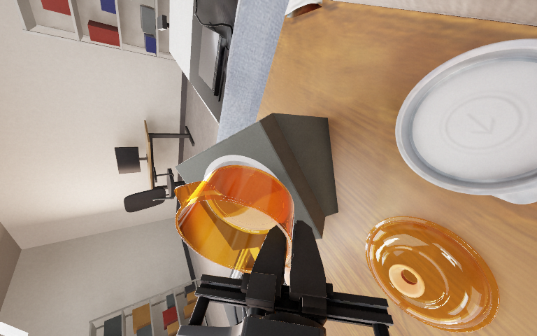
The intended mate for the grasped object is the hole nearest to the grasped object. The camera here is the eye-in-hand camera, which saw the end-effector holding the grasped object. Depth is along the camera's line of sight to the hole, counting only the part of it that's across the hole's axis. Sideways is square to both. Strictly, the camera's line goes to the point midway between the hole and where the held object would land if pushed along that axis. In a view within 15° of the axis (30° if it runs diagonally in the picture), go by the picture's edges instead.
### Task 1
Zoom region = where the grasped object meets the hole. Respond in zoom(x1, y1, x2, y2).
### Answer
zoom(170, 60, 360, 250)
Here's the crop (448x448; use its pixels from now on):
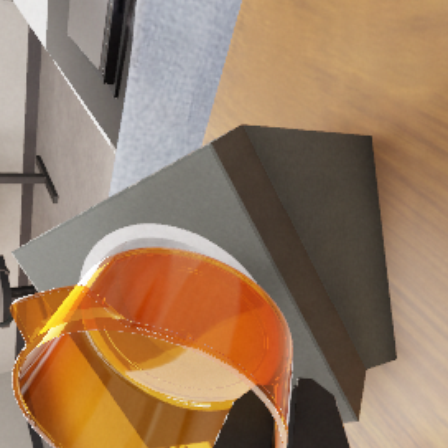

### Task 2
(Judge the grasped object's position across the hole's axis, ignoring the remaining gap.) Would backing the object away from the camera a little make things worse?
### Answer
No

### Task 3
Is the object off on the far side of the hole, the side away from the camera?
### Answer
No

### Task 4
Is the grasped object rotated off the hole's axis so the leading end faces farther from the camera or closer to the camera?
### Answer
Closer

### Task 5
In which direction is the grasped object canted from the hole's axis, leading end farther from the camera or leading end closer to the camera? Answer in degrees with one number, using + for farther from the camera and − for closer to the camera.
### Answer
-3

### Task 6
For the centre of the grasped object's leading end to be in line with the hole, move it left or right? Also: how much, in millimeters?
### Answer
5.0 mm left

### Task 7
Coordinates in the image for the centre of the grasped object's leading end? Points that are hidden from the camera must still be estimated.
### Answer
(182, 333)

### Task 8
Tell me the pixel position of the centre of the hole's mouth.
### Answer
(172, 325)

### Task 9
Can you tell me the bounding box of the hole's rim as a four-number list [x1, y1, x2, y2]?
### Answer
[90, 237, 264, 400]

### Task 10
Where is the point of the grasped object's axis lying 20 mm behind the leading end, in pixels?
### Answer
(165, 377)

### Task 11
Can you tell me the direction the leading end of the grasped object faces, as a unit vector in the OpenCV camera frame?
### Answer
[0.19, -0.58, 0.79]

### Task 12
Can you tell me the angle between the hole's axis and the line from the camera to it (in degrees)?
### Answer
45

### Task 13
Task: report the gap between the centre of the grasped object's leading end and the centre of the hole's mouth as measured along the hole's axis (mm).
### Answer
21.7

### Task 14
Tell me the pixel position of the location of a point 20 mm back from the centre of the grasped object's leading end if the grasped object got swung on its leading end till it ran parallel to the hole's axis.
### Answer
(156, 369)

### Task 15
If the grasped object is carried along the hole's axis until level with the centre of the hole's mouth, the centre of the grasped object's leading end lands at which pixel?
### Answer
(205, 302)

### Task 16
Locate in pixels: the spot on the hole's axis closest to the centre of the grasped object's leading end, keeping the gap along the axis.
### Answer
(147, 357)
